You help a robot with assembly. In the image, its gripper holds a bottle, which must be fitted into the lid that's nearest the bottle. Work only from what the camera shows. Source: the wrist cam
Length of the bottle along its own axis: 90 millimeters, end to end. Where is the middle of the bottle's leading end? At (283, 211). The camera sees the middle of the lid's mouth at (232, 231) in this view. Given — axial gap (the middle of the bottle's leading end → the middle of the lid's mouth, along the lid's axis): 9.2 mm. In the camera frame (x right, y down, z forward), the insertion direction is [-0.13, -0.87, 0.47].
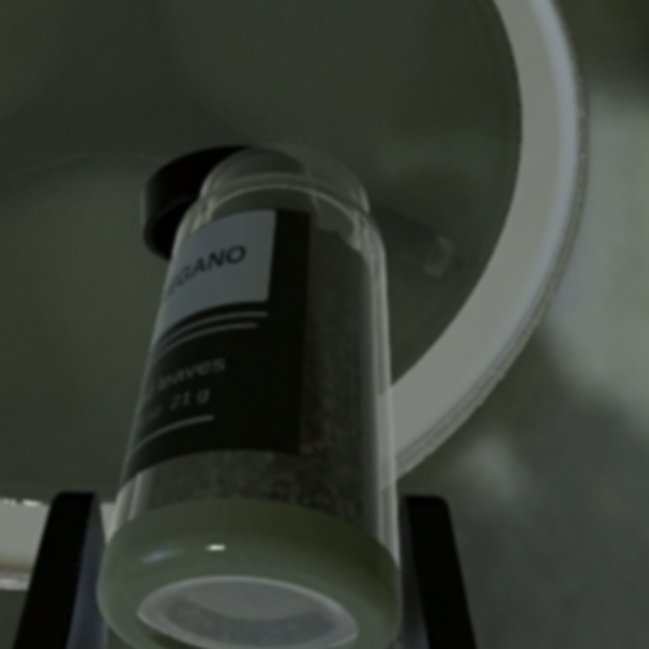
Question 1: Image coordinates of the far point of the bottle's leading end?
(284, 270)
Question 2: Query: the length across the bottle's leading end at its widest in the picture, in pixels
168 px
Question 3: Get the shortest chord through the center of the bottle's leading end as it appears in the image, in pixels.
126 px
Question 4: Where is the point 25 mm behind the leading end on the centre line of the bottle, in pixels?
(276, 293)
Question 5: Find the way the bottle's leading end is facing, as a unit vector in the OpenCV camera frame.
[0.06, -0.66, 0.75]
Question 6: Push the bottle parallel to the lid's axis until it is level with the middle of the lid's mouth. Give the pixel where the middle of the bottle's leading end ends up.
(278, 175)
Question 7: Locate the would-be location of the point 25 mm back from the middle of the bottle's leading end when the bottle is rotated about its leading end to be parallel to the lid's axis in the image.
(299, 315)
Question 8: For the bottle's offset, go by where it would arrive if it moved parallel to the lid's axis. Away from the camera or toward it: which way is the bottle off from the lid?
toward
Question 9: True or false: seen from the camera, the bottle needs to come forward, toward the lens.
False
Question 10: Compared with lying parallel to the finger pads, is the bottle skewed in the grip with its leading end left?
no
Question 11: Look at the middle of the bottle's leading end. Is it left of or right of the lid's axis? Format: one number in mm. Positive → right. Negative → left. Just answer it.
13
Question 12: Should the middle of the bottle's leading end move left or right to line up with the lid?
left
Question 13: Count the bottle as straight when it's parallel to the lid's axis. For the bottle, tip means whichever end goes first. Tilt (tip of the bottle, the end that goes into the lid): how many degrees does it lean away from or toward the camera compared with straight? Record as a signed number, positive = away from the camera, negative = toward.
20.7°
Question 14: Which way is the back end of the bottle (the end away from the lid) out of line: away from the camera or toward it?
Toward it
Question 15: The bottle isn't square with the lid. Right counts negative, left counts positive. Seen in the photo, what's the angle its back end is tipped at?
9.8°
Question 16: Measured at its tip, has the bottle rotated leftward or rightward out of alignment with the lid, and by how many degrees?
Rightward, 9.8°
